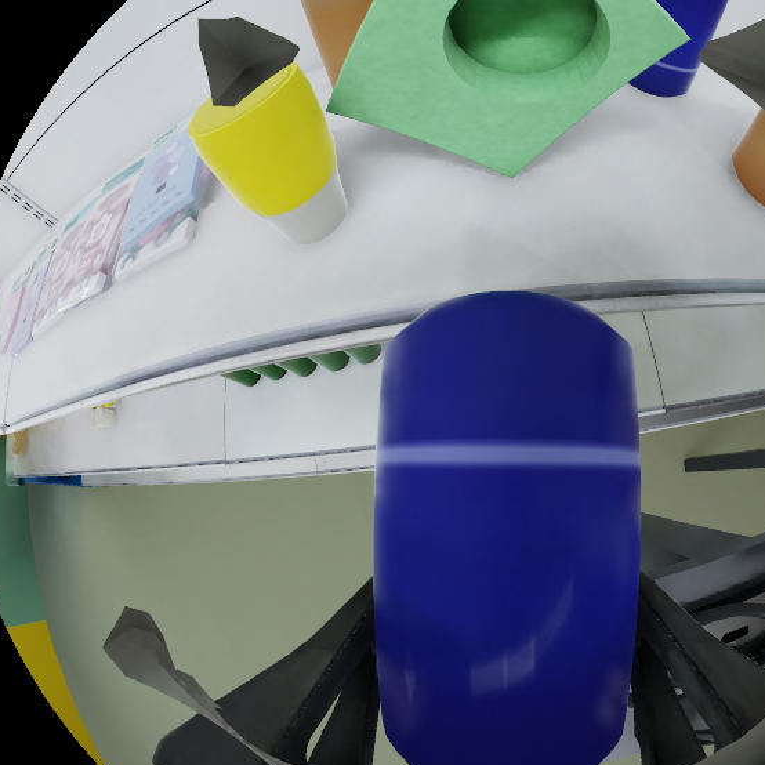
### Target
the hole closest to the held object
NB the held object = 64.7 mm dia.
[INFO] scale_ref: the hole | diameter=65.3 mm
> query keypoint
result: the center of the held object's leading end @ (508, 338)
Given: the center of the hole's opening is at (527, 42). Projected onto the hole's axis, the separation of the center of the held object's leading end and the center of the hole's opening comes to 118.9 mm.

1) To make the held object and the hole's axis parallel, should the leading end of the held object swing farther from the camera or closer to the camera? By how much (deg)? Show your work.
Leading end at (508, 338)
50 mm back along its center line: (507, 529)
If it were straight, that would be at (511, 528)
The difference has a component of 1.1 px closer to the camera
At about 0.66 px/mm, that's 1.1 / 0.66 = 1.7 mm
Its rear end leans asin(1.7 / 50) = 2° that way, so its leading end points farther from the camera
Final answer: closer, 2 degrees
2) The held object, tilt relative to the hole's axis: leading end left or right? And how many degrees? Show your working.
Leading end at (508, 338)
50 mm back along its center line: (507, 529)
If it were straight, that would be at (511, 528)
The difference has a component of 3.9 px left
At about 4.0 px/mm, that's 3.9 / 4.0 = 1.0 mm
Its rear end leans asin(1.0 / 50) = 1° that way, so its leading end points right
Final answer: right, 1 degree
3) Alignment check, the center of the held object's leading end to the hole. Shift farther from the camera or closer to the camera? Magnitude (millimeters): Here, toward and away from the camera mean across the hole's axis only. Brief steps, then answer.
Leading end at (508, 338), hole at (527, 42)
Gap along the axis ≈ 118.9 mm
Pushed straight in, it lands at (502, 90)
Its miss has a component of 46.7 px farther from the camera
Scale that way ≈ 1.89 px/mm
Offset = 46.7 / 1.89 = 24.7 mm
Final answer: closer, 24.7 mm
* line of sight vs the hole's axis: 25 degrees
